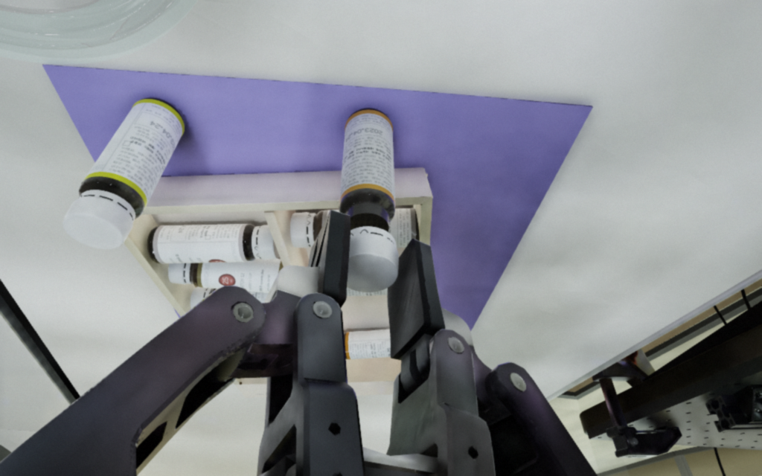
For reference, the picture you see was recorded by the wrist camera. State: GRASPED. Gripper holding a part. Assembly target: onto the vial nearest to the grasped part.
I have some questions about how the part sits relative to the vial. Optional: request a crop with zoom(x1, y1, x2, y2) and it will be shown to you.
zoom(290, 130, 470, 310)
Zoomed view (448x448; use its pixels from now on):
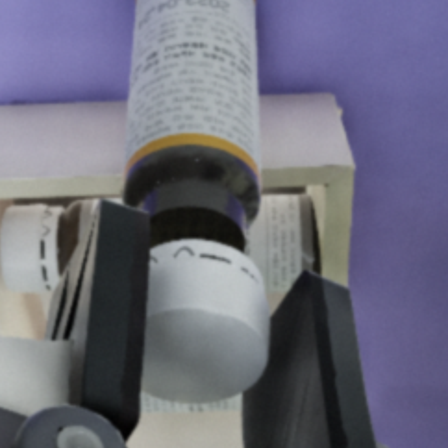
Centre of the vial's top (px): (190, 244)
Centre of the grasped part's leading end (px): (194, 288)
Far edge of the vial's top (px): (189, 279)
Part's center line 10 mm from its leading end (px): (192, 340)
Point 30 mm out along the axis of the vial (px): (187, 397)
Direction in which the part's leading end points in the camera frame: [0.00, -0.72, 0.70]
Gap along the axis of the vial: 17.3 mm
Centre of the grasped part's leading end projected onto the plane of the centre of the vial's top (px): (195, 203)
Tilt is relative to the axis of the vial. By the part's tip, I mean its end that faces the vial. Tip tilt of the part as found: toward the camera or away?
As found, the tip is tilted 4° away from the camera.
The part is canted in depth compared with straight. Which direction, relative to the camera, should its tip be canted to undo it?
Toward the camera
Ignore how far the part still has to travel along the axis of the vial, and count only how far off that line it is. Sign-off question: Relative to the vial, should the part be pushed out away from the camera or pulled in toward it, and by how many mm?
Out away from the camera, 9.7 mm
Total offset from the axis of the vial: 9.7 mm
